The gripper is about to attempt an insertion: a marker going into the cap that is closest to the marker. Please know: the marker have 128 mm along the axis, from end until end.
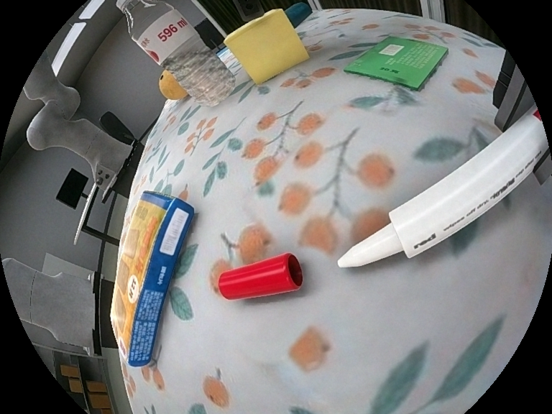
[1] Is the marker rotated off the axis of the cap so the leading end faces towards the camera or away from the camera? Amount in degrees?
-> Away, 15°
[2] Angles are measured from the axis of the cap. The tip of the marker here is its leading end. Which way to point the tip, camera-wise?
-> Toward the camera.
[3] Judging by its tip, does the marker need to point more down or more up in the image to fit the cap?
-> up
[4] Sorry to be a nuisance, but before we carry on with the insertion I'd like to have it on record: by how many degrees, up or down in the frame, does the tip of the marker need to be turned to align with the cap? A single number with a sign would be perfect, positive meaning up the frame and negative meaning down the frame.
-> +5°
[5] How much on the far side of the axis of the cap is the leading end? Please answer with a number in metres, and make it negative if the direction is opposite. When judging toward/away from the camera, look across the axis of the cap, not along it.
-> +0.0017
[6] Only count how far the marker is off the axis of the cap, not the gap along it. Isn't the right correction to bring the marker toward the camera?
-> Yes
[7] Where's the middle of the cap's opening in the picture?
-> x=295, y=270
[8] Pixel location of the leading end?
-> x=339, y=264
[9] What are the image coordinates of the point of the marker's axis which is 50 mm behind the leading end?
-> x=455, y=201
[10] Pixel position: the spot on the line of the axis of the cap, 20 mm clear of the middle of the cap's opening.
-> x=341, y=256
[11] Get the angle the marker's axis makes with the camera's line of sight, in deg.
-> 66°
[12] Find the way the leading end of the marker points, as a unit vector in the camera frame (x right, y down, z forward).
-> [-0.69, 0.49, 0.53]
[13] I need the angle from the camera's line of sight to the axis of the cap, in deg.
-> 69°
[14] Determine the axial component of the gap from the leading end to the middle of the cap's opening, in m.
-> 0.0179 m
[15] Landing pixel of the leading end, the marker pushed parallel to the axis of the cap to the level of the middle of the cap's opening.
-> x=298, y=275
